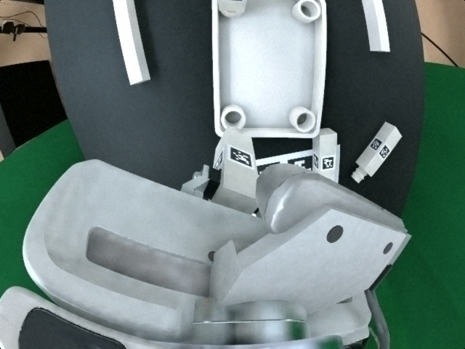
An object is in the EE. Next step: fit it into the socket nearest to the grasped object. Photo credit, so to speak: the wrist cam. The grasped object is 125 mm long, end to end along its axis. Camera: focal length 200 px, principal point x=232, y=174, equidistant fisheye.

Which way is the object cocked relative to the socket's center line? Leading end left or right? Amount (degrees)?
1° right
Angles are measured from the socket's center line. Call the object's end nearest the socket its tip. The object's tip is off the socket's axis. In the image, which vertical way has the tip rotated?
Up
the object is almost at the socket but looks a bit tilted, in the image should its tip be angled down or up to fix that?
its tip should be angled down.
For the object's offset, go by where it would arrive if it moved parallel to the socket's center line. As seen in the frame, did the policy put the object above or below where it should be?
Below
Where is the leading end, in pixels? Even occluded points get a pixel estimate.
x=233, y=133
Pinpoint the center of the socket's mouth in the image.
x=233, y=120
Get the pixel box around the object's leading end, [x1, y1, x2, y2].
[225, 126, 241, 140]
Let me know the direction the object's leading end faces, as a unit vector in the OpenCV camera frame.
[0.00, -0.59, 0.81]
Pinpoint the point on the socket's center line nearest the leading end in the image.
x=233, y=124
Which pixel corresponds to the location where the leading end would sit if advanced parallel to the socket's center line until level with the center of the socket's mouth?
x=232, y=128
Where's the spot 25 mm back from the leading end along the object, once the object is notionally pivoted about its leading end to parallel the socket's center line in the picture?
x=233, y=140
